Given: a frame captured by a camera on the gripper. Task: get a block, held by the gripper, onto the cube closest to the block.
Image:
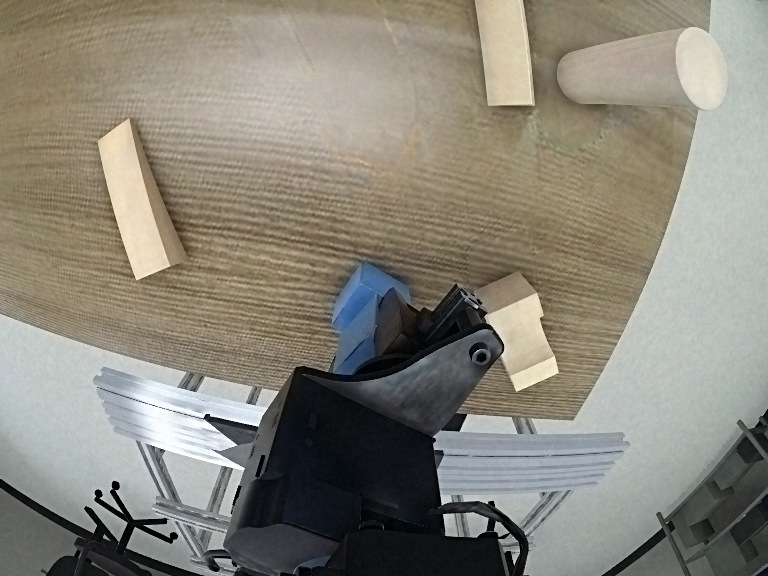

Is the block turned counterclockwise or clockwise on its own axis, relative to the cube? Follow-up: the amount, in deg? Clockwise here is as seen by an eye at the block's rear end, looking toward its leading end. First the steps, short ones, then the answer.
Across its leading end, its midline runs from (356, 314) to (405, 347)
Matched to the cube, that would run from (355, 317) to (407, 345)
So it's rolled about 6° clockwise
Answer: 6 deg clockwise
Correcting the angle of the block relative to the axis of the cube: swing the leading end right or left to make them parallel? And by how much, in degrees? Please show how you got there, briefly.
Leading end at (381, 331)
10 mm back along its center line: (381, 343)
If it were straight, that would be at (381, 344)
The difference has a component of 0.2 px left
At about 2.24 px/mm, that's 0.2 / 2.24 = 0.1 mm
Its rear end leans asin(0.1 / 10) = 1° that way, so its leading end points right
Answer: 1 deg left
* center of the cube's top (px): (371, 319)
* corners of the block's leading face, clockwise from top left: (376, 292), (425, 327), (385, 367), (338, 336)
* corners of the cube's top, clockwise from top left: (359, 281), (413, 312), (381, 353), (329, 326)
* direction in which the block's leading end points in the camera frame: [0.00, -0.42, 0.91]
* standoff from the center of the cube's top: 10.7 mm
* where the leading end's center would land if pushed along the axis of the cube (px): (381, 320)
